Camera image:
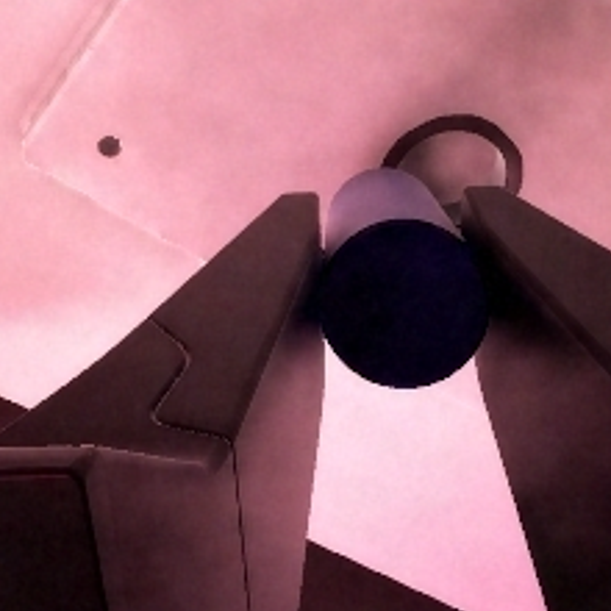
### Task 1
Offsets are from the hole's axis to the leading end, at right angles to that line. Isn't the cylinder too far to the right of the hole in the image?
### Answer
No
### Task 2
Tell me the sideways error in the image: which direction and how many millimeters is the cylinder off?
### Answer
Left, 11 mm
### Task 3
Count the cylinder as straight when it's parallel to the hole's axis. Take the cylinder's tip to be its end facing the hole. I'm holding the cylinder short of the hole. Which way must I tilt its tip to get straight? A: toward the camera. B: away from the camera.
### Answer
A
